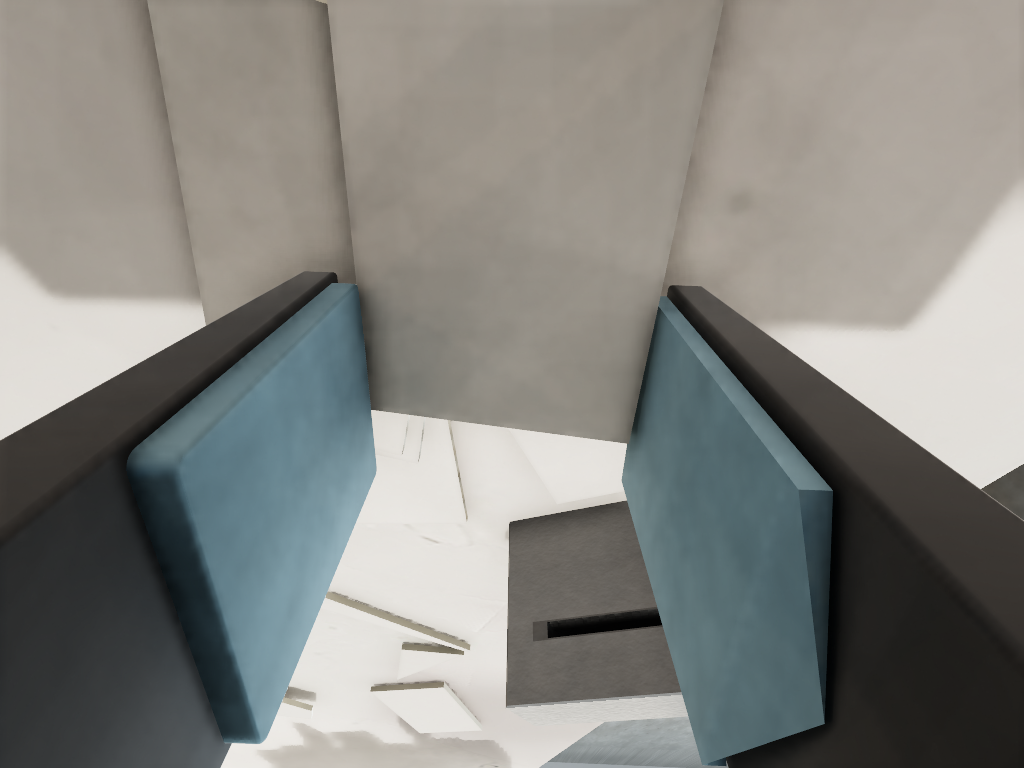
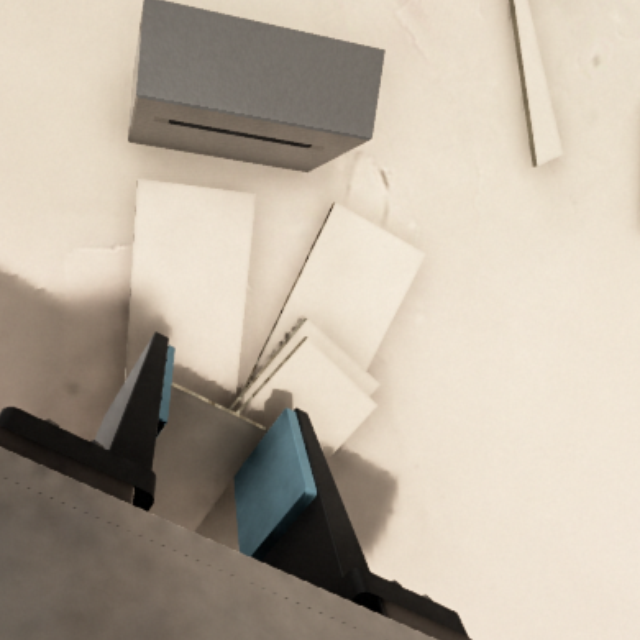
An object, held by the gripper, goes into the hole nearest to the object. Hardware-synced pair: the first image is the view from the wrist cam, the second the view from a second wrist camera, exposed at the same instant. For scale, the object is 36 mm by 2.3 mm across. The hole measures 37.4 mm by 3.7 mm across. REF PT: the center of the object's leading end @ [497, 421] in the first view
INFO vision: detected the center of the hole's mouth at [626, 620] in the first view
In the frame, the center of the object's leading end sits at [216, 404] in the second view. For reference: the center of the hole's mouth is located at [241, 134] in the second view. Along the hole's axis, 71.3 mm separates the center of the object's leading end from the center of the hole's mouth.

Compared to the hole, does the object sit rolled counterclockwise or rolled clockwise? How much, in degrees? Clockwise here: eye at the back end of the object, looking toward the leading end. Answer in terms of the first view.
5.2° clockwise
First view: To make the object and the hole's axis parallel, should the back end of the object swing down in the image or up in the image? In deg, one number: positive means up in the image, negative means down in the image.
-15.1
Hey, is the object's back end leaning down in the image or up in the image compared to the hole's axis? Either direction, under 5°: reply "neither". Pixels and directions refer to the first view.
Up
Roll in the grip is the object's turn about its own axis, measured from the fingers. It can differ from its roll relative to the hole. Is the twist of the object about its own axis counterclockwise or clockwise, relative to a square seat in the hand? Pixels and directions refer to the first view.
Clockwise
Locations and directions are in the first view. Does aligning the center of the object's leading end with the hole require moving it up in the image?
No
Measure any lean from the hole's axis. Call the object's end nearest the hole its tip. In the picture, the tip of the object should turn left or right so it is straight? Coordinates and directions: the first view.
right
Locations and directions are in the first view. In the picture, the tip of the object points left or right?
left
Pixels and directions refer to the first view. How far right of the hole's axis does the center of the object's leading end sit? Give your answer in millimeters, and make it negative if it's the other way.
-2
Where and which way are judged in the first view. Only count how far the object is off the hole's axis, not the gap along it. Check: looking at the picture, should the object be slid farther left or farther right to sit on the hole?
Farther right
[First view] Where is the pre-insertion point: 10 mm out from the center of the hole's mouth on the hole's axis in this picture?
[616, 604]
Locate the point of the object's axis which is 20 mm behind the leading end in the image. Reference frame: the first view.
[504, 283]
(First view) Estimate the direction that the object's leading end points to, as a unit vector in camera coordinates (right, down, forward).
[-0.06, 0.86, 0.51]
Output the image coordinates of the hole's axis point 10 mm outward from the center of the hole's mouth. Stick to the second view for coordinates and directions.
[236, 175]
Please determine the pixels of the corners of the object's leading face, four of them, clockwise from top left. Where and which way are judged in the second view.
[160, 376], [266, 427], [268, 431], [161, 380]
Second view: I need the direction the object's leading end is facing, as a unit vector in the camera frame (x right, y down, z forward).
[0.54, -0.78, -0.31]
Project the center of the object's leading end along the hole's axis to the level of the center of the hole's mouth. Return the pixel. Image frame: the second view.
[246, 139]
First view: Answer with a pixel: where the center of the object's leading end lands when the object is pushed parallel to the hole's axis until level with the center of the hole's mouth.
[614, 606]
